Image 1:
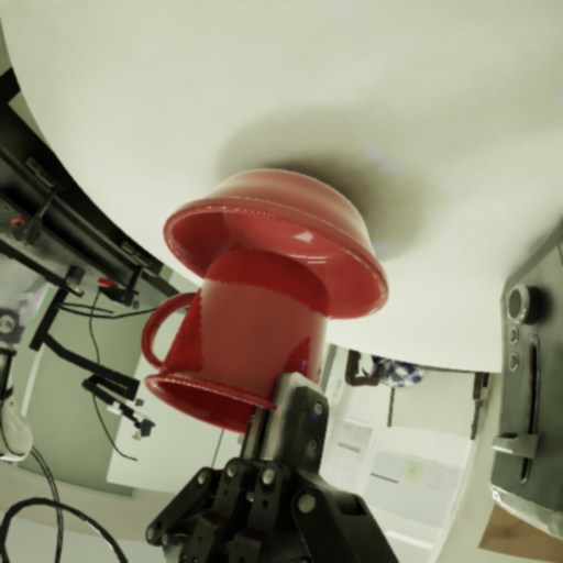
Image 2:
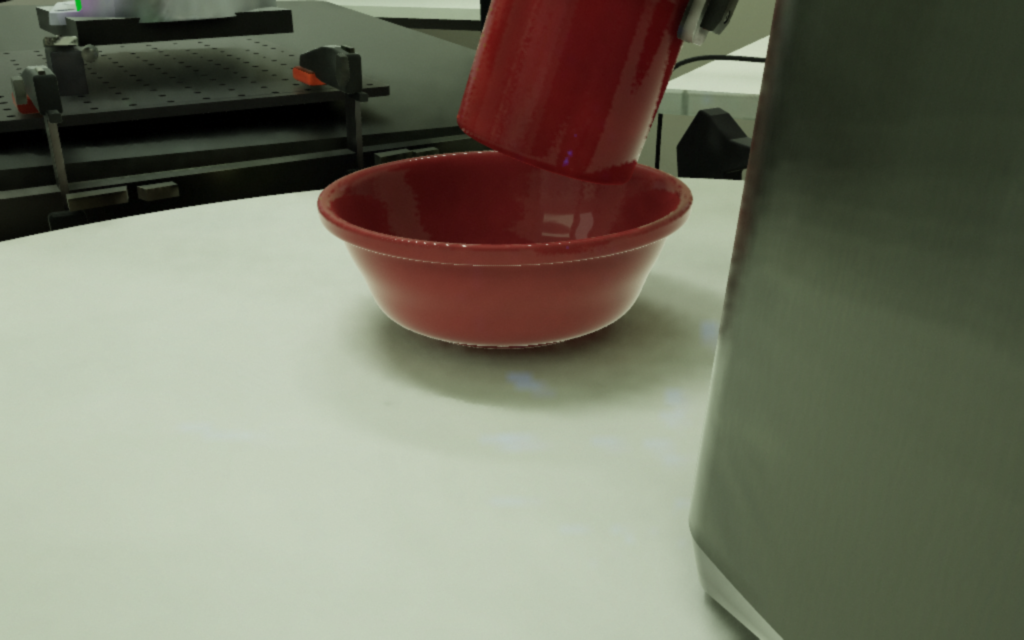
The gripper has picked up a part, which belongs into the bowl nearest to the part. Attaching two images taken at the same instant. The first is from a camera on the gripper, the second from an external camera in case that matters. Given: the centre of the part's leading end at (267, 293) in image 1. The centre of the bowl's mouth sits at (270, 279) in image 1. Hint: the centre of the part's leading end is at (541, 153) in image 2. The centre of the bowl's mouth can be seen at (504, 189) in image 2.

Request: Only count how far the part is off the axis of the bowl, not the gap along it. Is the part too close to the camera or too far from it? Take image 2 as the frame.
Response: Too far

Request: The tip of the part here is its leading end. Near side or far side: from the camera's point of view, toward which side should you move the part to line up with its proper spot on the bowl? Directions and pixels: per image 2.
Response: Near side

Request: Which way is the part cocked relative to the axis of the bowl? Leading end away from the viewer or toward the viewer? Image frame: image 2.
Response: Toward

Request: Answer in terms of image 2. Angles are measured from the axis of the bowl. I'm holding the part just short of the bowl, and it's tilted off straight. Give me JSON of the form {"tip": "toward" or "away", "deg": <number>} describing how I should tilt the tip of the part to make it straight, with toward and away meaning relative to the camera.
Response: {"tip": "away", "deg": 3}

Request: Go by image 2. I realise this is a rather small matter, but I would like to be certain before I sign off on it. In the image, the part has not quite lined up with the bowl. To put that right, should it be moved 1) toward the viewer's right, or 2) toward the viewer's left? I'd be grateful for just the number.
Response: 2
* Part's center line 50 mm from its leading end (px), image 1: (245, 363)
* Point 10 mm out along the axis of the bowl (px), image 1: (266, 292)
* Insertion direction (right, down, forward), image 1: [0.28, -0.90, 0.34]
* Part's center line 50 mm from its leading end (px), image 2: (580, 41)
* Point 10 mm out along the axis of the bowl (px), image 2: (504, 167)
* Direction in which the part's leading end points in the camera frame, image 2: [-0.32, 0.89, 0.33]
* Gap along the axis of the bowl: 15.4 mm
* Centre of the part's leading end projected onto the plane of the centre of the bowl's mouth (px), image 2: (541, 188)
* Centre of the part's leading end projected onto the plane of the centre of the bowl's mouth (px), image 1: (274, 271)
